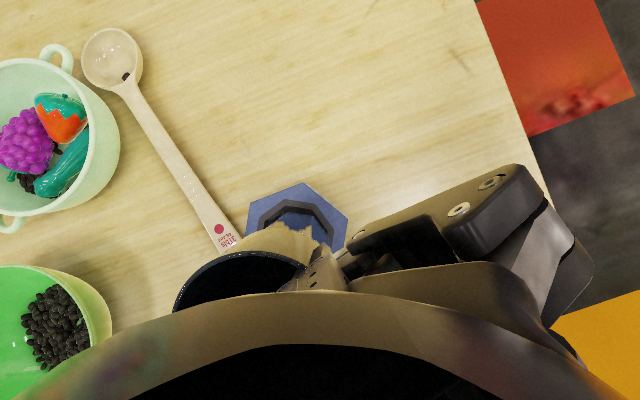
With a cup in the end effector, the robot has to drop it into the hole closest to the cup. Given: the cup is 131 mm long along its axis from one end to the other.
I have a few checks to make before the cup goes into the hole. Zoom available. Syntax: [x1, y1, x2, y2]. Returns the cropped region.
[230, 170, 380, 320]
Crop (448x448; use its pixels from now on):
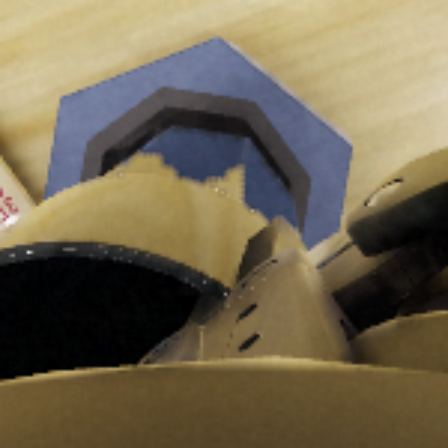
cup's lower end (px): x=198, y=217
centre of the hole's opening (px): x=190, y=207
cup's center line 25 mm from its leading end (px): x=185, y=248
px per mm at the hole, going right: 3.2
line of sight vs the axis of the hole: 12 deg
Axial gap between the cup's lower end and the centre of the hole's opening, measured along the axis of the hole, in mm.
Unclear when looking along the axis: about 10 to 40 mm. A side view would settle it.
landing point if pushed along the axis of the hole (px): x=210, y=207
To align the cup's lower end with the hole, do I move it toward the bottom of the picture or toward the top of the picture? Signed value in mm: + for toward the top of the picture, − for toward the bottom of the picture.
0
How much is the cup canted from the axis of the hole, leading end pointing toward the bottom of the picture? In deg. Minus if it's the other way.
-10
